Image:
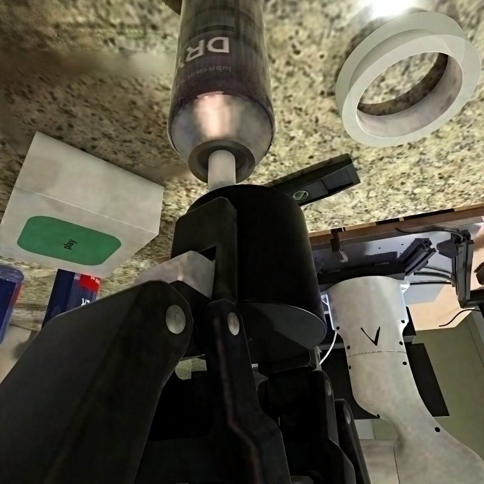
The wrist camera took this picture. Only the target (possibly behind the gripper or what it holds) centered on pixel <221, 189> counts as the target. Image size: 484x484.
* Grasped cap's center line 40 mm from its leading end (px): (247, 319)
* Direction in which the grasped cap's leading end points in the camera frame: [-0.03, -0.78, 0.63]
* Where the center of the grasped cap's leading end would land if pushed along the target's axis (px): (242, 198)
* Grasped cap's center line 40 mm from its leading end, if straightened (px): (247, 326)
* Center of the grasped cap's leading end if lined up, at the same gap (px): (221, 222)

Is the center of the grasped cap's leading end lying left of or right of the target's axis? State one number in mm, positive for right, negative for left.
9

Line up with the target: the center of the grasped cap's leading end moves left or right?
Left

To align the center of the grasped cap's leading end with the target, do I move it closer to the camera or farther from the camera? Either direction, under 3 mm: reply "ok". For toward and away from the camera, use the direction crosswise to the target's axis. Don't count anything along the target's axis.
Closer

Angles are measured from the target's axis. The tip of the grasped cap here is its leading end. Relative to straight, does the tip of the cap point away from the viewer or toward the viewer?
away

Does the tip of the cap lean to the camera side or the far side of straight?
It leans to the far side, by 10°.
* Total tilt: 10 degrees
